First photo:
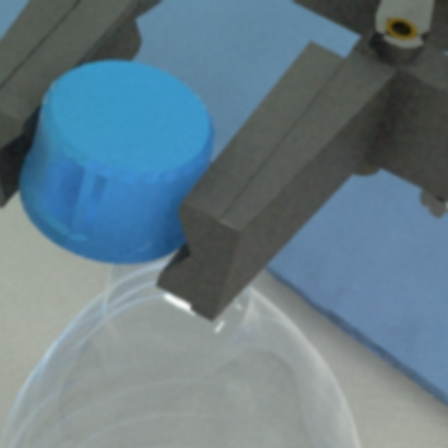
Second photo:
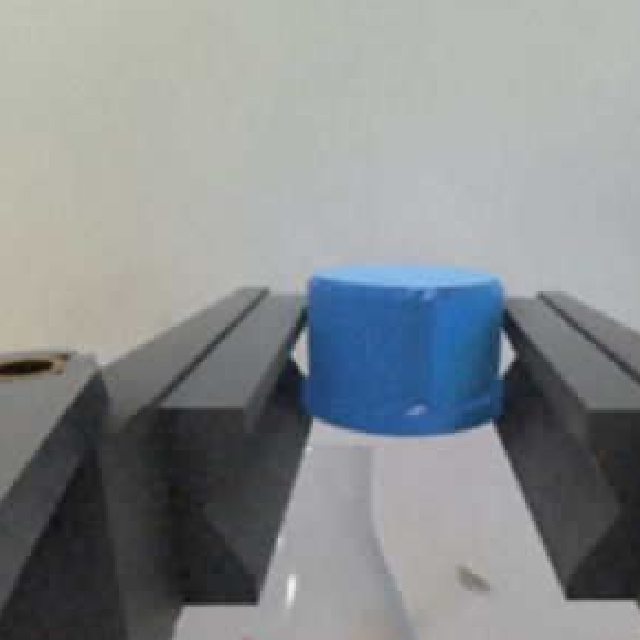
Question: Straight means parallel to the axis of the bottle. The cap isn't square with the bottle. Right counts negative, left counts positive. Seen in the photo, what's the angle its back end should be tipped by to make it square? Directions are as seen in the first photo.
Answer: 12°
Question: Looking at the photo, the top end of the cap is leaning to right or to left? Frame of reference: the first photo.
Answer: right
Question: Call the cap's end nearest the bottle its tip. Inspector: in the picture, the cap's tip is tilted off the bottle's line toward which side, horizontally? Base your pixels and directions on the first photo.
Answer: Left
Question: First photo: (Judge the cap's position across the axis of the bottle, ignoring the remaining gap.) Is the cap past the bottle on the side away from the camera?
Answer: Yes
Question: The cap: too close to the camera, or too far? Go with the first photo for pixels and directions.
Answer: Too far
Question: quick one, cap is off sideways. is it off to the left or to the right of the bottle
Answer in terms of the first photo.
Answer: to the left
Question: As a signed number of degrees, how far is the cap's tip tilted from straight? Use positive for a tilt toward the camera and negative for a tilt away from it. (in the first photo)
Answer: +15°
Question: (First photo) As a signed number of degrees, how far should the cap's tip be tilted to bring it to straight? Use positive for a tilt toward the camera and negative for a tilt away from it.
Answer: -15°
